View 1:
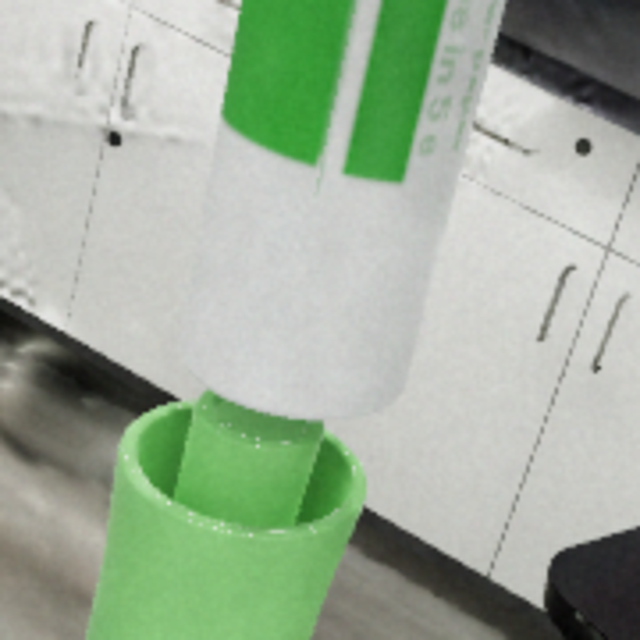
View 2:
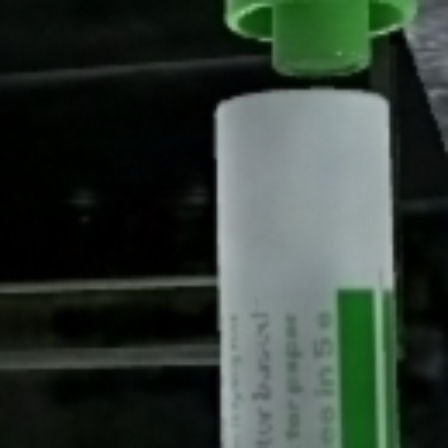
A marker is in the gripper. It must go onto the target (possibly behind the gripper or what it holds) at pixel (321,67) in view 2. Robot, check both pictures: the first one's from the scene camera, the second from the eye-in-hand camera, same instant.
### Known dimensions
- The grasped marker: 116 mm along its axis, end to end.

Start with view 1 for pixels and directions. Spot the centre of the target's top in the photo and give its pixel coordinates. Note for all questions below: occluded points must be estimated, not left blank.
(262, 410)
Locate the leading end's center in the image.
(293, 368)
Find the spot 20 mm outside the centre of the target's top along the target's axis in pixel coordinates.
(328, 175)
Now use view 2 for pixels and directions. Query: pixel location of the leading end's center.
(301, 101)
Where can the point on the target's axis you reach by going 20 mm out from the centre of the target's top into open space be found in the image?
(326, 268)
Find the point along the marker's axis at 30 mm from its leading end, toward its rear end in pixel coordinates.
(308, 404)
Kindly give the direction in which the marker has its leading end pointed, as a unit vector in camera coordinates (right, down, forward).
[-0.02, -1.00, 0.03]
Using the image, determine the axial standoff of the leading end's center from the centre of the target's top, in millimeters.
3 mm
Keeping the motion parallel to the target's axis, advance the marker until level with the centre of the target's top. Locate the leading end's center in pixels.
(300, 68)
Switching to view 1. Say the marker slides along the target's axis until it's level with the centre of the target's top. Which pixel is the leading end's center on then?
(283, 404)
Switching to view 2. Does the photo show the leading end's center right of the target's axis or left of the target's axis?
left
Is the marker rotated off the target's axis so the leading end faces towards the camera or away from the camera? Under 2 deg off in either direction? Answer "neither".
towards
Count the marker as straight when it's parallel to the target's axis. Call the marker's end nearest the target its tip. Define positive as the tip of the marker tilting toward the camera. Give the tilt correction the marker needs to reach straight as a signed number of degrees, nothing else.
-4
